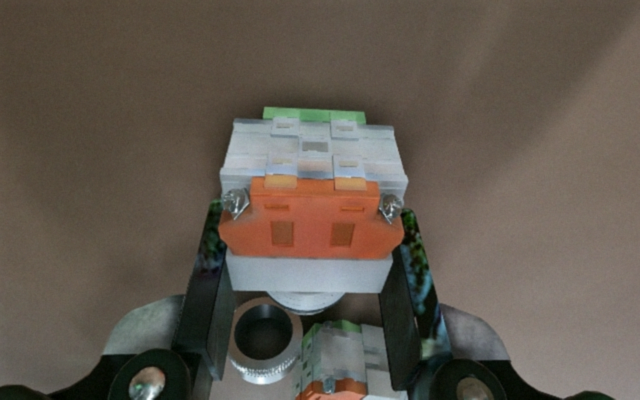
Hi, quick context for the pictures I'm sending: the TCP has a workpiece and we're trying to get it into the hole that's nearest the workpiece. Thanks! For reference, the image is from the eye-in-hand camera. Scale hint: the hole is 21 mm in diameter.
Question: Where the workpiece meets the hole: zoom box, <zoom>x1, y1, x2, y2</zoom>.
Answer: <zoom>80, 30, 450, 400</zoom>
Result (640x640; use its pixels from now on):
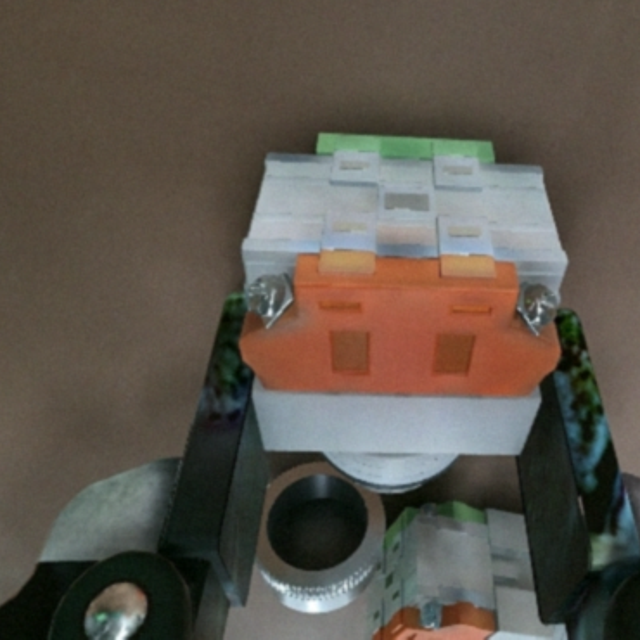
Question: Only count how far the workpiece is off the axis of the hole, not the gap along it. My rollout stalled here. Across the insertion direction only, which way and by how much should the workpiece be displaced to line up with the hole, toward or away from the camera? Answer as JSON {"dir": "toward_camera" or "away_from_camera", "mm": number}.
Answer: {"dir": "toward_camera", "mm": 0.6}
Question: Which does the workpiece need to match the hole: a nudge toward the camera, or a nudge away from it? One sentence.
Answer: It needs a nudge toward the camera.
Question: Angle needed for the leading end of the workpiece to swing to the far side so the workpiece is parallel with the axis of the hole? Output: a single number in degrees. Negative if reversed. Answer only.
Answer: -4
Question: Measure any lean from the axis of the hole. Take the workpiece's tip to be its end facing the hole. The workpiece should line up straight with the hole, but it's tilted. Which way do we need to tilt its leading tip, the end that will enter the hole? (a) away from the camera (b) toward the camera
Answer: b
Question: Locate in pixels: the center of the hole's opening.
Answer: (318, 519)
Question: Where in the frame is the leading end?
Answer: (389, 440)
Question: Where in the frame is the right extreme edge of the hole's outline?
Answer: (368, 517)
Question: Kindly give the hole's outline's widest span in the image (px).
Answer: 104
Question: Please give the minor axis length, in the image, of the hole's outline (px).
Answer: 94
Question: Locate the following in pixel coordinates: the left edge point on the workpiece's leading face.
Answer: (331, 442)
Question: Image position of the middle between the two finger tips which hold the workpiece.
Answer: (395, 333)
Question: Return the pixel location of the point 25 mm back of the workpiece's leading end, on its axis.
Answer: (395, 357)
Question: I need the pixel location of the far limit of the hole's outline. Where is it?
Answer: (319, 474)
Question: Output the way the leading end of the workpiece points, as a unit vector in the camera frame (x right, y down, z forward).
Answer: [-0.07, 0.69, 0.72]
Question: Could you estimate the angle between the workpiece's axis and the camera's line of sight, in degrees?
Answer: 30
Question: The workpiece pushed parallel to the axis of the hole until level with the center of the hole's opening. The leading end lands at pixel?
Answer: (384, 513)
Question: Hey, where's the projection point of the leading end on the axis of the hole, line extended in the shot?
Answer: (311, 446)
